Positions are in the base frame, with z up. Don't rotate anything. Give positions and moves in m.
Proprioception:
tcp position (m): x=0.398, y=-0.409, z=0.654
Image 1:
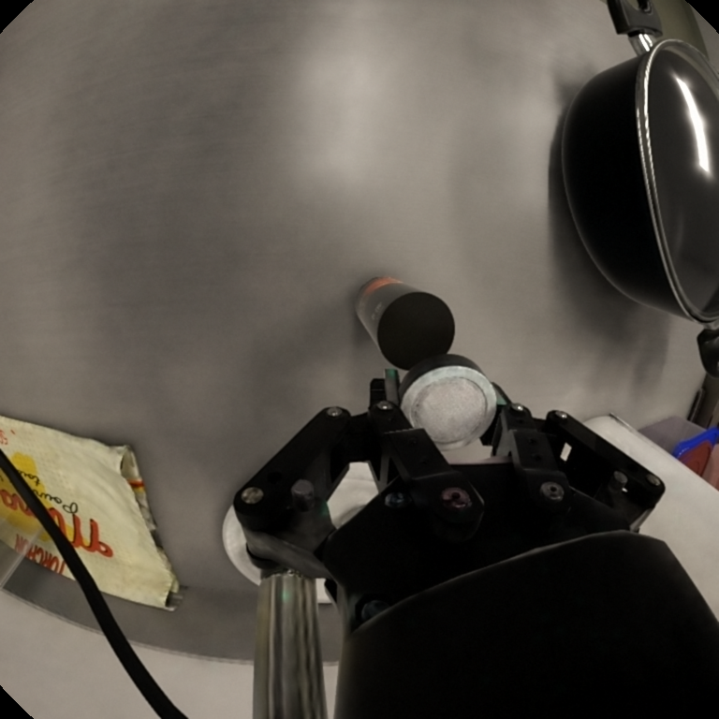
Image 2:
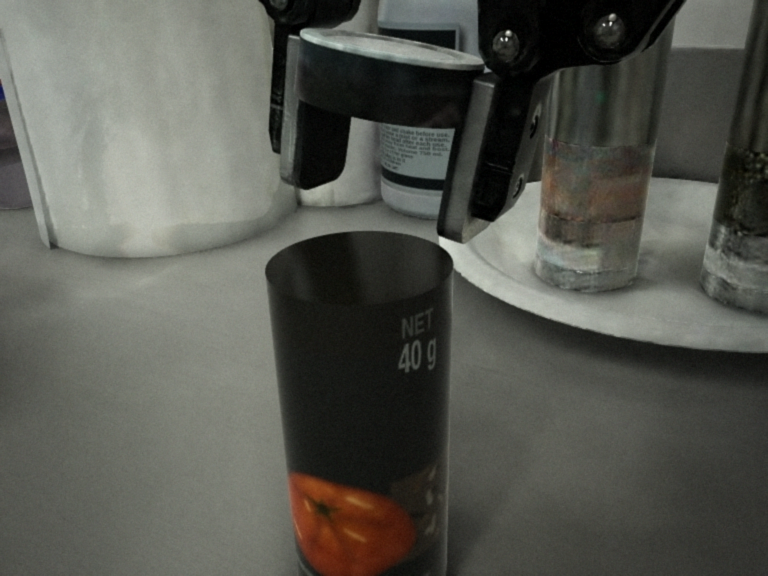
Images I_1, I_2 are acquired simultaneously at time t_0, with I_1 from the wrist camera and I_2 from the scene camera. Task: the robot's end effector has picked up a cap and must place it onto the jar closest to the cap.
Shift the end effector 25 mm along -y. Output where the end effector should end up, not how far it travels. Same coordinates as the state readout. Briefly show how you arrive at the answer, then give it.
Now at x=0.398, y=-0.409, z=0.654
Move by x=0.000, y=-0.025, z=0.000
x: 0.398 + 0.000 = 0.398
y: -0.409 - 0.025 = -0.434
z: 0.654 + 0.000 = 0.654
Answer: x=0.398, y=-0.434, z=0.654
